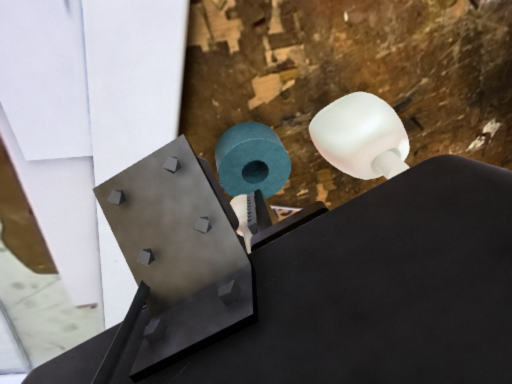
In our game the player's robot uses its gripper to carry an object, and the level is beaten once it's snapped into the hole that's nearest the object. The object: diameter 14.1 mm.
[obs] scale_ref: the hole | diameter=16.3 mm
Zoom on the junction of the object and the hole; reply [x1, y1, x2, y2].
[170, 120, 290, 240]
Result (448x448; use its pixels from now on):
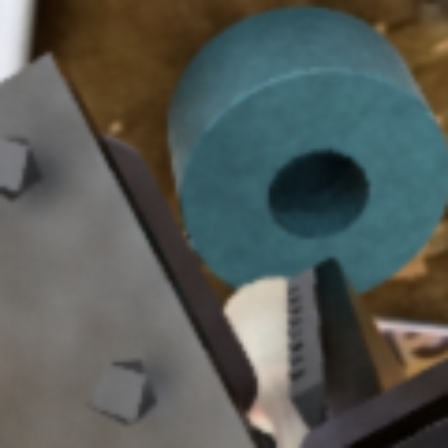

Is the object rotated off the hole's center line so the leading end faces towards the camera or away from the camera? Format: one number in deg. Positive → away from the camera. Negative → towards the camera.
1

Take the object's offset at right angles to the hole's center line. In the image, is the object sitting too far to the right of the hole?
No

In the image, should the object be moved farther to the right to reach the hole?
Yes

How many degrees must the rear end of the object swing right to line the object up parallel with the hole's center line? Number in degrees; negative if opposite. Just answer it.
0

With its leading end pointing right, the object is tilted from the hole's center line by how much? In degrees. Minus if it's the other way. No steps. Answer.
0
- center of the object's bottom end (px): [271, 319]
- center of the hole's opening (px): [318, 195]
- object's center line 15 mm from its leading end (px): [287, 387]
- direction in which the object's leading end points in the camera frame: [-0.17, -0.56, 0.81]
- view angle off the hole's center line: 33°
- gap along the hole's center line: 0.0289 m
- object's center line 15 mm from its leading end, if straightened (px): [288, 388]
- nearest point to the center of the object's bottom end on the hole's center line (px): [355, 302]
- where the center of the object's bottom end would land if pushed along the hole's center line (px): [244, 210]
